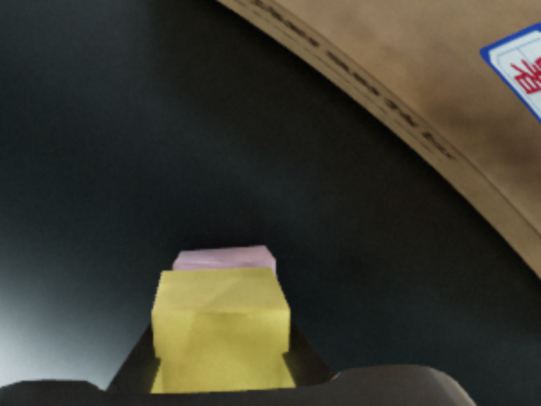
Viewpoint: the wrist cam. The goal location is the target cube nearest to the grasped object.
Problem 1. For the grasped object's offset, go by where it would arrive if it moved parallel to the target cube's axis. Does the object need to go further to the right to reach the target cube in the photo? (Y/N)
Y
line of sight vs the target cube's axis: 15°
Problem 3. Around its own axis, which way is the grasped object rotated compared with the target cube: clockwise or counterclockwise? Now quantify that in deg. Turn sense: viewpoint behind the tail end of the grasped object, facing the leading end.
clockwise, 2°
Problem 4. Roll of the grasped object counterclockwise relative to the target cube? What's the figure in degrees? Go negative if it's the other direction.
-2
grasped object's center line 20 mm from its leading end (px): x=220, y=345
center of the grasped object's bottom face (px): x=218, y=317
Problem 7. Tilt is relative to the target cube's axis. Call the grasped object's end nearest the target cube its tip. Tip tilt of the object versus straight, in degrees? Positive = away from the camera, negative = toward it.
-8°
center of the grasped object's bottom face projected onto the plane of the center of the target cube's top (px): x=218, y=313
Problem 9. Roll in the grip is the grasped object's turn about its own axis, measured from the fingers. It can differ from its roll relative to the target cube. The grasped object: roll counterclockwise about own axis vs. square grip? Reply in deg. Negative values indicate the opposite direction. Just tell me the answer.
0
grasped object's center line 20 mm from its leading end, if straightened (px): x=218, y=336
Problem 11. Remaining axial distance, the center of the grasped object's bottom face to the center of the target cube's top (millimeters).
Hard to tell when looking along the axis: probably 0 to 8 mm. A look from the side would settle it.
